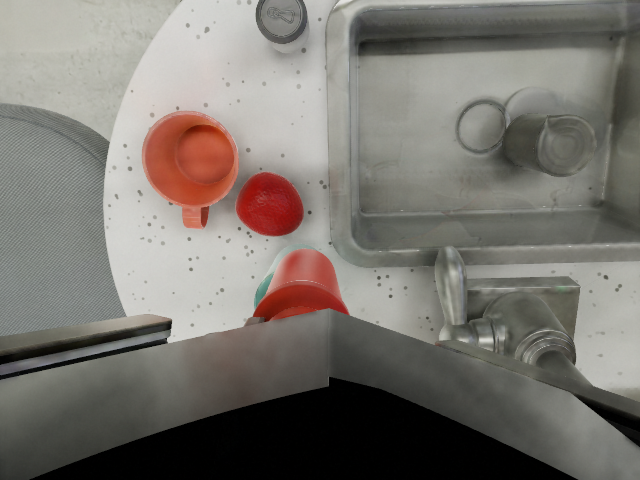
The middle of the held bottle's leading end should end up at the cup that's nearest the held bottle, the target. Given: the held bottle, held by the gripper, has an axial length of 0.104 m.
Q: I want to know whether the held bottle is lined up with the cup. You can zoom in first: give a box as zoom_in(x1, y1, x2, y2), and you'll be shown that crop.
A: zoom_in(120, 50, 420, 350)
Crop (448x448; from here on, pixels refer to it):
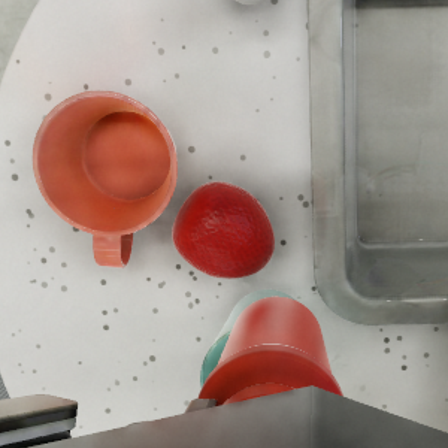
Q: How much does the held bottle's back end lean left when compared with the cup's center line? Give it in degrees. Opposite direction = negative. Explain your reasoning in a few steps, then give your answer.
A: Leading end at (276, 339)
50 mm back along its center line: (273, 390)
If it were straight, that would be at (270, 403)
The difference has a component of 1.0 px right
At about 3.64 px/mm, that's 1.0 / 3.64 = 0.3 mm
Its back end leans asin(0.3 / 50) = 0° that way
So: 0
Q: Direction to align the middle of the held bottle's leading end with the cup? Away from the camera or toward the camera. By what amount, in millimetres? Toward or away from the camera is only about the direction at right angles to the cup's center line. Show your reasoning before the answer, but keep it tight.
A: Leading end at (276, 339), cup at (260, 381)
Gap along the axis ≈ 31.2 mm
Pushed straight in, it lands at (279, 311)
Its miss has a component of 72.4 px toward the camera
Scale that way ≈ 2.38 px/mm
Offset = 72.4 / 2.38 = 30.4 mm
So: 30.4 mm away
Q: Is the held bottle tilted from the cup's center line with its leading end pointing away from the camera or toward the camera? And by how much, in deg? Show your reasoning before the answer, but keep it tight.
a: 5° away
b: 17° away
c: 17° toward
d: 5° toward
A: If it were straight, the held bottle would be seen about 21° from end-on
It's seen about 16° from end-on
Its back end leans 21 - 16 = 5° toward the camera, so its leading end points away from the camera
So: a
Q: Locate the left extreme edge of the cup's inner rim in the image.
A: (203, 374)
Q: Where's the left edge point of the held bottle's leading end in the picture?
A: (232, 333)
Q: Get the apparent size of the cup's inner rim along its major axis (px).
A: 114
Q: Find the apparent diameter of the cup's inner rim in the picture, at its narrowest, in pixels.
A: 105
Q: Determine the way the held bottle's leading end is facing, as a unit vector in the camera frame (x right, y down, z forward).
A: [-0.01, -0.20, 0.98]
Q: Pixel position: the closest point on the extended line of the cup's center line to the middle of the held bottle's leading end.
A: (255, 417)
